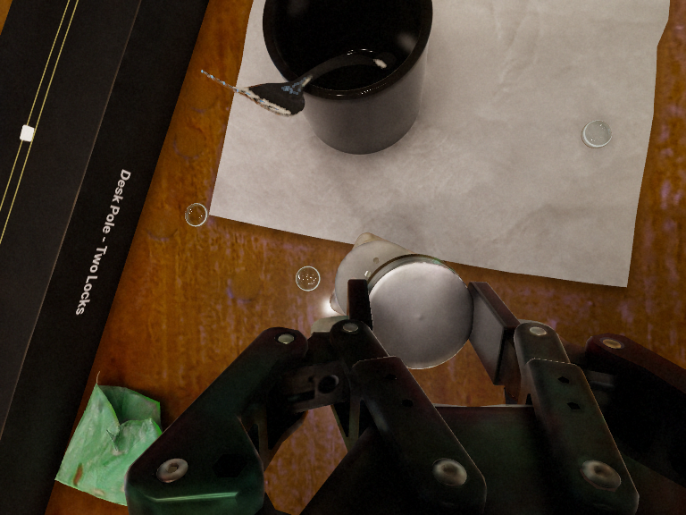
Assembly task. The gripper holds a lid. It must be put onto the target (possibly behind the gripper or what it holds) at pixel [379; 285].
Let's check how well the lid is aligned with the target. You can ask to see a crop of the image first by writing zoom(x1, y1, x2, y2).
zoom(310, 130, 580, 400)
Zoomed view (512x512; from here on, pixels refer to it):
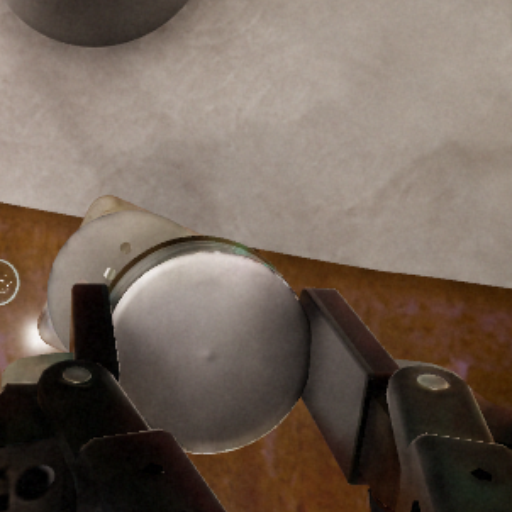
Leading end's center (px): (196, 337)
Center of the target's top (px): (131, 294)
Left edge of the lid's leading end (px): (92, 340)
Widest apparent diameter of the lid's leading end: 208 px
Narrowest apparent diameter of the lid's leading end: 197 px
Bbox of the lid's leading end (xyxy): [93, 235, 299, 434]
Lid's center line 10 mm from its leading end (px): (205, 351)
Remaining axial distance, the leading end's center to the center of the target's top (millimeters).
Unclear when looking along the axis: roughly 6 to 26 mm. A side view would settle it.
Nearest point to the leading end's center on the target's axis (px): (127, 295)
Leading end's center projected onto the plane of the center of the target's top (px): (193, 333)
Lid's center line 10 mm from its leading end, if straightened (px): (198, 339)
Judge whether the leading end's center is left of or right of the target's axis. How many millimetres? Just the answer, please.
Right, 14.4 mm
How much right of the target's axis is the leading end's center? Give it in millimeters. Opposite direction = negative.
14.4
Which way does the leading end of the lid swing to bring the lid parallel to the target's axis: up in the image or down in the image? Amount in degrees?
Down, 13 degrees
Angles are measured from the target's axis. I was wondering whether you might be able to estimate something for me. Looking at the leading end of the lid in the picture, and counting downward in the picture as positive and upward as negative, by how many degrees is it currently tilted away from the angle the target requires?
-13°
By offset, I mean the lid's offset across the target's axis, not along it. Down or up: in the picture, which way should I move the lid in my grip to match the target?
up
